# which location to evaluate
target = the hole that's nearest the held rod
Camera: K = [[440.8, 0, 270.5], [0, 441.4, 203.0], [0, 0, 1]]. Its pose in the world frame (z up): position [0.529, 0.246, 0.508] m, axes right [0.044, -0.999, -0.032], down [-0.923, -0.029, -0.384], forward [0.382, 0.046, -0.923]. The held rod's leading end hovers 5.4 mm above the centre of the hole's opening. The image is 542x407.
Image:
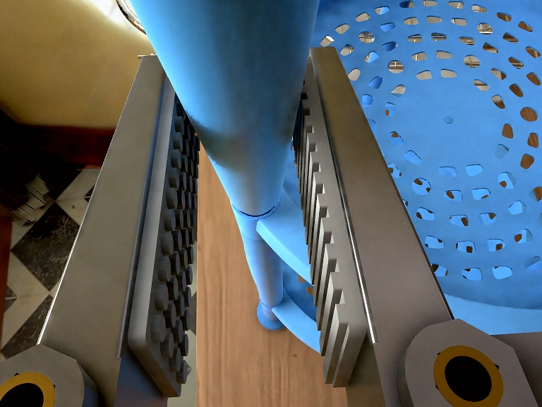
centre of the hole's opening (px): (255, 196)
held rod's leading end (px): (255, 195)
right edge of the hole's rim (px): (277, 192)
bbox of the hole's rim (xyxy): [233, 176, 277, 216]
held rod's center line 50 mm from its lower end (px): (251, 168)
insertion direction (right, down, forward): [0.03, 0.38, 0.92]
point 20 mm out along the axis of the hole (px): (252, 176)
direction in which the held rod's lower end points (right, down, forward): [-0.01, 0.16, 0.99]
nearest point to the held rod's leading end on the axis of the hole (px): (254, 191)
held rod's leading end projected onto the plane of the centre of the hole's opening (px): (256, 200)

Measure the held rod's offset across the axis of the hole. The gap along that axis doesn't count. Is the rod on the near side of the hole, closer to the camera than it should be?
Yes

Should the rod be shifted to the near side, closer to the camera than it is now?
No

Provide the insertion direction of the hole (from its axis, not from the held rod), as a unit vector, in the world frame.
[0.00, 0.00, -1.00]

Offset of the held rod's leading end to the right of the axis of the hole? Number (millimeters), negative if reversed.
0.0

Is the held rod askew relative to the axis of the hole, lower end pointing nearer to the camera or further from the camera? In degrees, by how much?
further, 14 degrees

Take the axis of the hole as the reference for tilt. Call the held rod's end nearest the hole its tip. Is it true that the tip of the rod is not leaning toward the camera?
Yes

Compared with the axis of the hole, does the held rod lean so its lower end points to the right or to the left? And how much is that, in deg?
0 degrees

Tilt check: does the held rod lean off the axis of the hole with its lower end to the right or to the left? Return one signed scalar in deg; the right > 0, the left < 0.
0

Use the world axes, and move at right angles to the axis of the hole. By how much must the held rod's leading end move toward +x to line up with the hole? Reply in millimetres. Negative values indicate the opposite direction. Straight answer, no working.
2.2

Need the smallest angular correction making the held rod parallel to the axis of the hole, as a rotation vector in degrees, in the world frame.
[-3, 13, 0]

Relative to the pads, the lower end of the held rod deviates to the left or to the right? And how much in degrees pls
0 degrees

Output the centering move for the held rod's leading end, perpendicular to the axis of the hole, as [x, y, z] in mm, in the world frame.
[2.2, 0.5, 0.0]
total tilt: 14 degrees
